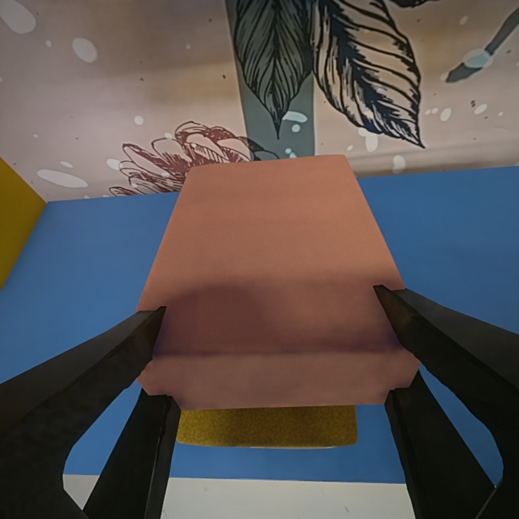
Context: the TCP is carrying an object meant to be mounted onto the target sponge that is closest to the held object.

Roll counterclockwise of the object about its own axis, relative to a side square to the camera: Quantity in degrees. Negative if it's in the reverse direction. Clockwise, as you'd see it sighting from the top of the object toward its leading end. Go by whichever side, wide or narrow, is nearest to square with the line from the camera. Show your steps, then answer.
Across its leading end, its midline runs from (190,287) to (362,275)
Square to the camera, that would run from (189,290) to (361,272)
So it's rolled about 3° clockwise
Answer: -3

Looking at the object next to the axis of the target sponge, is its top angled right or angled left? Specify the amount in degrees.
Right, 3°

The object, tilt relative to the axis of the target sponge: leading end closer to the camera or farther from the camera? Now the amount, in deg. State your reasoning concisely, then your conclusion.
Leading end at (274,281)
30 mm back along its center line: (267,220)
If it were straight, that would be at (267,236)
The difference has a component of 17.9 px farther from the camera
At about 2.38 px/mm, that's 17.9 / 2.38 = 7.5 mm
Its top leans asin(7.5 / 30) = 14° that way, so its leading end points closer to the camera
Answer: Closer, 14°
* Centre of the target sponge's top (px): (264,305)
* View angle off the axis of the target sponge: 25°
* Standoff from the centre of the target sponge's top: 20.6 mm
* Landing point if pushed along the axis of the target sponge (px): (277,303)
